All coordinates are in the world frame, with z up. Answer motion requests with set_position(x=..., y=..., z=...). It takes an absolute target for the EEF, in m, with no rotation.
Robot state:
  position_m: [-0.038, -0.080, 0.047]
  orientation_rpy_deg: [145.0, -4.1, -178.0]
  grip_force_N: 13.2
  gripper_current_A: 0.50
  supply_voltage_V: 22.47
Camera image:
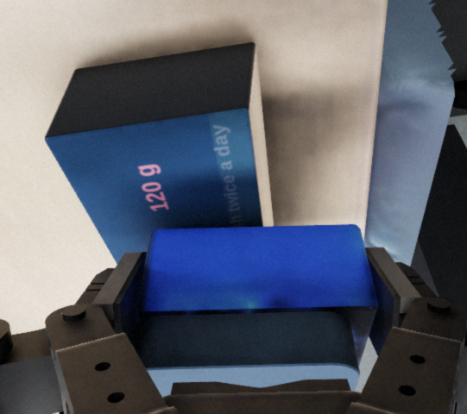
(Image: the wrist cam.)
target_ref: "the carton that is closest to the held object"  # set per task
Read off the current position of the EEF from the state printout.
[-0.038, -0.080, 0.047]

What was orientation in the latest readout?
[145.0, -4.1, -178.0]

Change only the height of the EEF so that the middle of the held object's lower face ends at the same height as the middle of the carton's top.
set_position(x=-0.038, y=-0.080, z=0.037)
